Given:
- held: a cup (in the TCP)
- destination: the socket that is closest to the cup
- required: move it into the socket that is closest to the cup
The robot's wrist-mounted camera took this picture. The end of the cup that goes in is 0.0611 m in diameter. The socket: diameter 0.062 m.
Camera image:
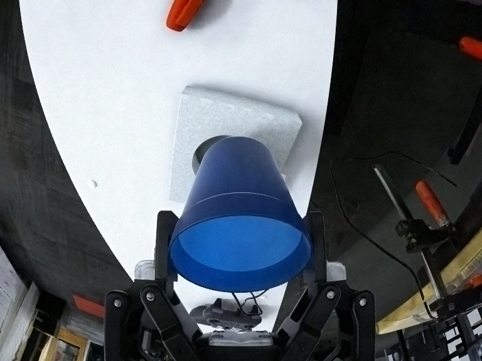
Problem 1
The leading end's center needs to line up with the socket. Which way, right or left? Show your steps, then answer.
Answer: Leading end at [238, 167], socket at [226, 166]
Gap along the axis ≈ 24.1 mm
Pushed straight in, it lands at [238, 151]
Its miss has a component of 11.5 px right
Scale that way ≈ 1.15 px/mm
Offset = 11.5 / 1.15 = 10.0 mm
Answer: left
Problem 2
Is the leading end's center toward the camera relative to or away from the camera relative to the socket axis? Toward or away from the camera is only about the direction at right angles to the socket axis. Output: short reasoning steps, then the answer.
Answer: Leading end at [238, 167], socket at [226, 166]
Gap along the axis ≈ 24.1 mm
Pushed straight in, it lands at [238, 151]
Its miss has a component of 15.2 px toward the camera
Scale that way ≈ 0.96 px/mm
Offset = 15.2 / 0.96 = 15.8 mm
Answer: toward
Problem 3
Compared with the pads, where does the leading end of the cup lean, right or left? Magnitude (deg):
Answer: left, 1°
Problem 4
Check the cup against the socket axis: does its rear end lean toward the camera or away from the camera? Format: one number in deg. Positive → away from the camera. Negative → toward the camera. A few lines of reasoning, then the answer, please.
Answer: If it were straight, the cup would be seen about 35° from end-on
It's seen about 36° from end-on
Its rear end leans 36 - 35 = 1° away from the camera, so its leading end points toward the camera
Answer: 1
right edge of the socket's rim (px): [260, 167]
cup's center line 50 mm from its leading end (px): [239, 215]
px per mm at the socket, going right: 1.1
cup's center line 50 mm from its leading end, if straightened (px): [238, 214]
